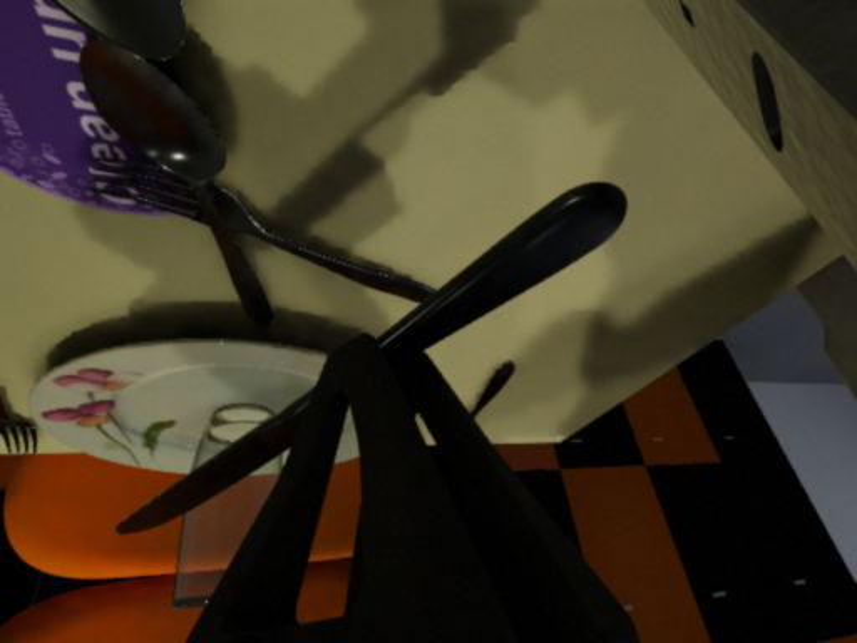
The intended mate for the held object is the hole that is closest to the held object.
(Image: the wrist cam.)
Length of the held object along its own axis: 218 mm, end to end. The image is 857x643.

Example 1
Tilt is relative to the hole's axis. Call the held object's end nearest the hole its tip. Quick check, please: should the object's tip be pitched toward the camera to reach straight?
Yes
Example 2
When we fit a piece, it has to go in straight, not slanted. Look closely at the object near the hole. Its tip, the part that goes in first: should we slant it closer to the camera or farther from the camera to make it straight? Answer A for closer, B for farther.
A
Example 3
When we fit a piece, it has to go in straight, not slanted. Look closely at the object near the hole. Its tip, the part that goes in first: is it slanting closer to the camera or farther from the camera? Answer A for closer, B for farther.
B
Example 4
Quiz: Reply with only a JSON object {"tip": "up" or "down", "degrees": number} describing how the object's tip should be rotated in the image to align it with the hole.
{"tip": "down", "degrees": 5}
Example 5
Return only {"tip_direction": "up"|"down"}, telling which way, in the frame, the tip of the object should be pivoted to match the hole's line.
{"tip_direction": "down"}
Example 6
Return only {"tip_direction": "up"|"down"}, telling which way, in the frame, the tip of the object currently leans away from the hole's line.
{"tip_direction": "up"}
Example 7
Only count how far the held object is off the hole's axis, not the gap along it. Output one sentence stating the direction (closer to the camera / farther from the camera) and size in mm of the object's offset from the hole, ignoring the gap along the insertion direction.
The object is 6.7 mm farther from the camera.
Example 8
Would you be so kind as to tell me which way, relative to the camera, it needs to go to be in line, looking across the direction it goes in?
Toward the camera
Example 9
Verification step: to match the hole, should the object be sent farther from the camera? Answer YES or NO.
NO
